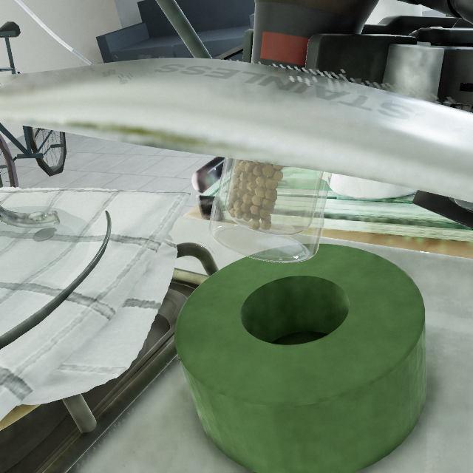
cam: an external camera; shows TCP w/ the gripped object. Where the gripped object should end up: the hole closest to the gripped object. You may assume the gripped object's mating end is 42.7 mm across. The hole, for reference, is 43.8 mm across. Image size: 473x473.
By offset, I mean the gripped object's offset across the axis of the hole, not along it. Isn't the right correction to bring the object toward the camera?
Yes
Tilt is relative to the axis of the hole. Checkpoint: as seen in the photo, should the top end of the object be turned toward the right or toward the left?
left
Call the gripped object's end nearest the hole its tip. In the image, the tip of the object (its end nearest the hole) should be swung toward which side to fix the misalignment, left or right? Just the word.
right
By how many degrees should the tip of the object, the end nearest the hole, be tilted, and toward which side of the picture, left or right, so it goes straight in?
22° to the right
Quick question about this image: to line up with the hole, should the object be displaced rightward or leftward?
It should be displaced rightward.
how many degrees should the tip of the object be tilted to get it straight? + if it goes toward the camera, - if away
-11°
